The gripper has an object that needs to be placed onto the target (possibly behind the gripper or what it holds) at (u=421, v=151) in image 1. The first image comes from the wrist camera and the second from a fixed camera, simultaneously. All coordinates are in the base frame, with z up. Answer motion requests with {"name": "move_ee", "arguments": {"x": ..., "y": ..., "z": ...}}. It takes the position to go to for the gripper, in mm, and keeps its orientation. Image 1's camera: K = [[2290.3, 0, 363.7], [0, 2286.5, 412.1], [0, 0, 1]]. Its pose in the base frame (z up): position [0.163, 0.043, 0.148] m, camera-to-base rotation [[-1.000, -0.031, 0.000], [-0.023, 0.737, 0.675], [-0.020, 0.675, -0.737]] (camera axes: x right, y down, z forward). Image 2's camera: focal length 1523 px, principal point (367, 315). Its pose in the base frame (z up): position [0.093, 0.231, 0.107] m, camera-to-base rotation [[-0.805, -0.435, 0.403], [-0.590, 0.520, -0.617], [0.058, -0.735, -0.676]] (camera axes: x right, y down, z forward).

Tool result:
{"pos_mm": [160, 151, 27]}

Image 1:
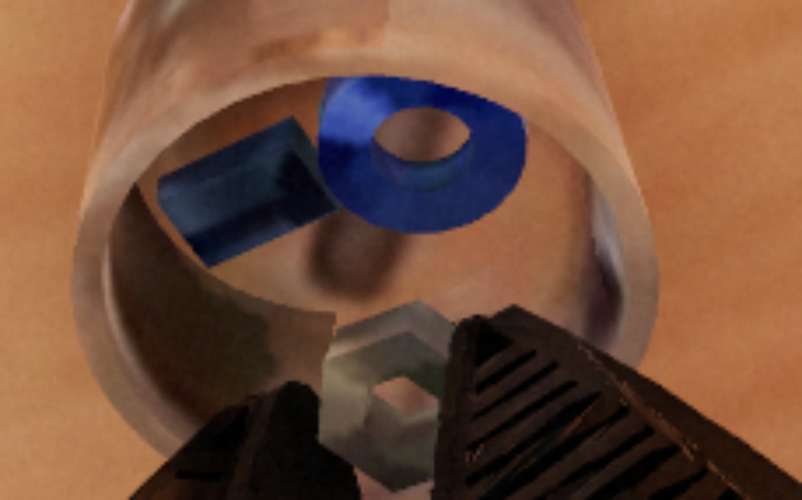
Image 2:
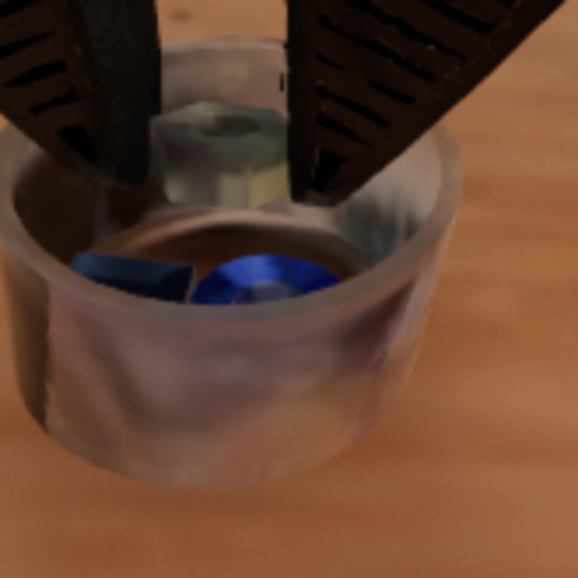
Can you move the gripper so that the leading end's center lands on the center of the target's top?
{"name": "move_ee", "arguments": {"x": 160, "y": 145, "z": 8}}
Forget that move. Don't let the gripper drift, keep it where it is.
{"name": "move_ee", "arguments": {"x": 160, "y": 151, "z": 27}}
